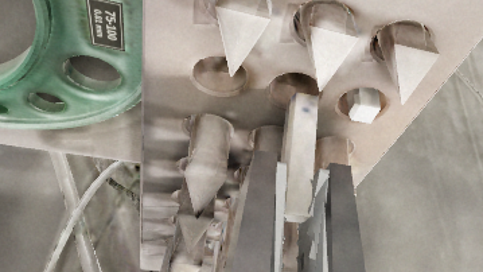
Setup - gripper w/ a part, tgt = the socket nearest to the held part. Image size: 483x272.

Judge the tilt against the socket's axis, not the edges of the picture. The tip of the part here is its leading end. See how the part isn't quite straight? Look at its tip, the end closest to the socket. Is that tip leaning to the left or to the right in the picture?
Right
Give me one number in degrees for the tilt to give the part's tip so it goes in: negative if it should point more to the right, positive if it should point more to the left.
+4°
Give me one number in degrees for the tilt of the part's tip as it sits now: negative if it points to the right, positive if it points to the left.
-4°
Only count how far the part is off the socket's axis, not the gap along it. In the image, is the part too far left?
No
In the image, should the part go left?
Yes
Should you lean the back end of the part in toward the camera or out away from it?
toward
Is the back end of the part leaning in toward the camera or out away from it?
away
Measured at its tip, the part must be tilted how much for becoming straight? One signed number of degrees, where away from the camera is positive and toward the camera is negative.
+10°
